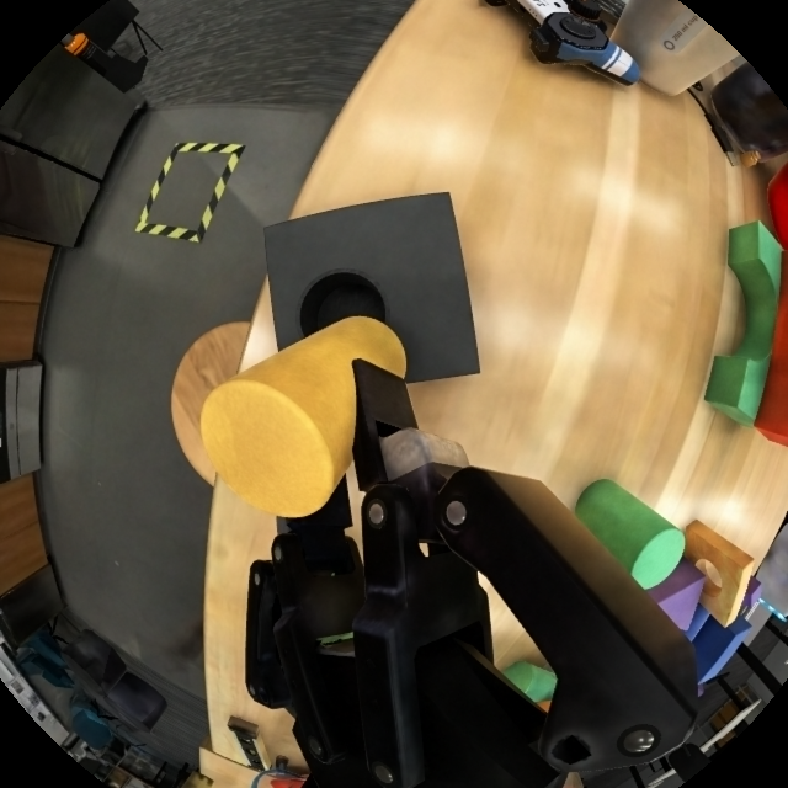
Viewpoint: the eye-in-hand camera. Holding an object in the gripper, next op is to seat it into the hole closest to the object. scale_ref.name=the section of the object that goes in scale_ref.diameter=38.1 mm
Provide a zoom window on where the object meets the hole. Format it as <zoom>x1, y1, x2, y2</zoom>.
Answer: <zoom>220, 170, 560, 510</zoom>
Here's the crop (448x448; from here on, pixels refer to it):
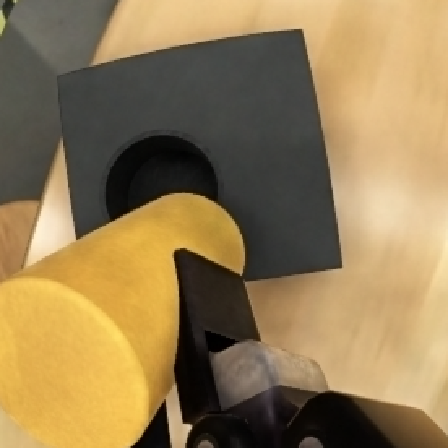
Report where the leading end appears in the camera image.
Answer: [186, 251]
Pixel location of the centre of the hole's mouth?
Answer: [159, 191]
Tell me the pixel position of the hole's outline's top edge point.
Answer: [160, 134]
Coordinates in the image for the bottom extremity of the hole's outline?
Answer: [159, 249]
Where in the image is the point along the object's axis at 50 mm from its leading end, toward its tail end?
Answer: [112, 320]
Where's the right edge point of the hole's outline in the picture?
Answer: [217, 190]
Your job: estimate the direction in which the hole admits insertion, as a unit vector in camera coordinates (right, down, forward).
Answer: [0.05, -0.14, 0.99]
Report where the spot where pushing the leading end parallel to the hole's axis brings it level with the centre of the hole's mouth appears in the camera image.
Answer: [190, 250]
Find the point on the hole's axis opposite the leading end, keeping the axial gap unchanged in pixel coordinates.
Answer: [154, 189]
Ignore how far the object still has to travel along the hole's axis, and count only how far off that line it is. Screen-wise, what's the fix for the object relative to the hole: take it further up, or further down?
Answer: Take it further up on the screen.
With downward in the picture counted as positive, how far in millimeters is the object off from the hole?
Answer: +19.9 mm
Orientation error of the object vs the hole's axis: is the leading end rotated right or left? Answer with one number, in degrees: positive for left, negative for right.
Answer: -11
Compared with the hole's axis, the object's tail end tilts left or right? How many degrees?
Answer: left, 11°
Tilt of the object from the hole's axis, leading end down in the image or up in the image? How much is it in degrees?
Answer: up, 15°
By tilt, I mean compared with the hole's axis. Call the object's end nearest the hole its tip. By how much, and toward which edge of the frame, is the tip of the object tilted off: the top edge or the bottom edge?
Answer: 15° toward the top edge
